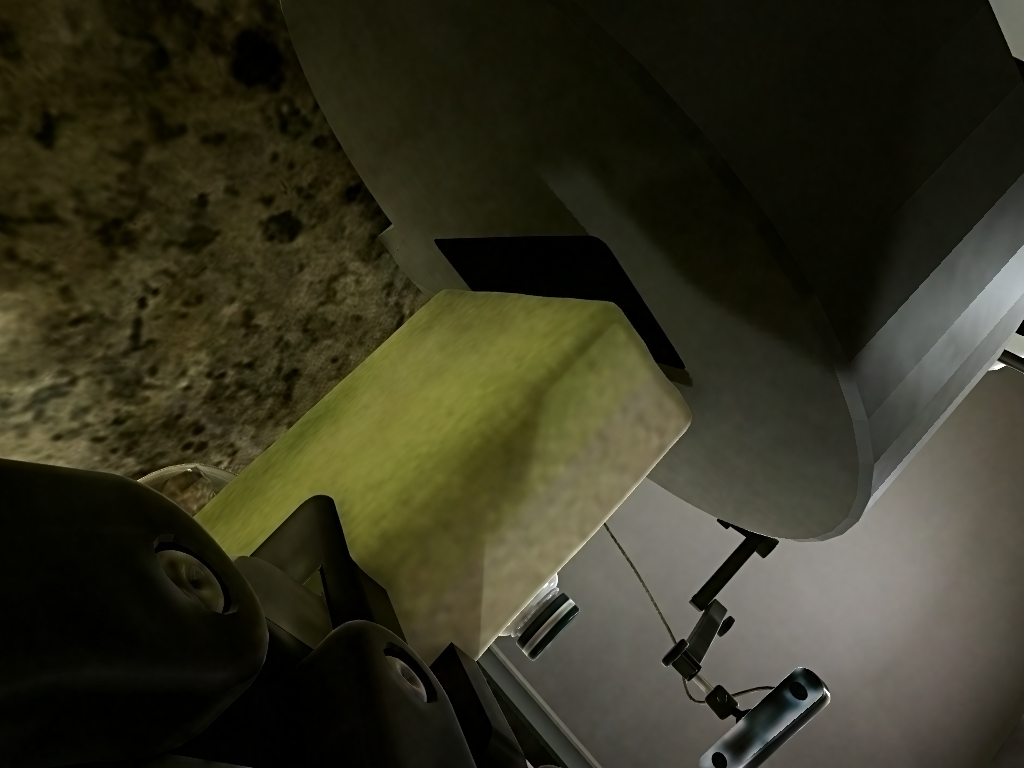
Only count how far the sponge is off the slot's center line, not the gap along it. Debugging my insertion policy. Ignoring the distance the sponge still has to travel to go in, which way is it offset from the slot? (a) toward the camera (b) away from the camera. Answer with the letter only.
b
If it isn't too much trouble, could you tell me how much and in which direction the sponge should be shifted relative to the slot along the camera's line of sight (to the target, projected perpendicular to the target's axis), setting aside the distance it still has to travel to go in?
1.7 mm toward the camera
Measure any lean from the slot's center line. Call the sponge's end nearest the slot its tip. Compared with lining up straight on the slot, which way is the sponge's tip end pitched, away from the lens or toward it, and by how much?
Away from the lens, 2°
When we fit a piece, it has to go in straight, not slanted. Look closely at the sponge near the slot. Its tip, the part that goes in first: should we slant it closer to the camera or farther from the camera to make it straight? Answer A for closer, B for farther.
A
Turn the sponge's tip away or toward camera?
toward
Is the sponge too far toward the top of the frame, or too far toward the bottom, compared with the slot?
Too far toward the bottom
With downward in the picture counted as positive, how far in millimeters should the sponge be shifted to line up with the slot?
-7.6 mm
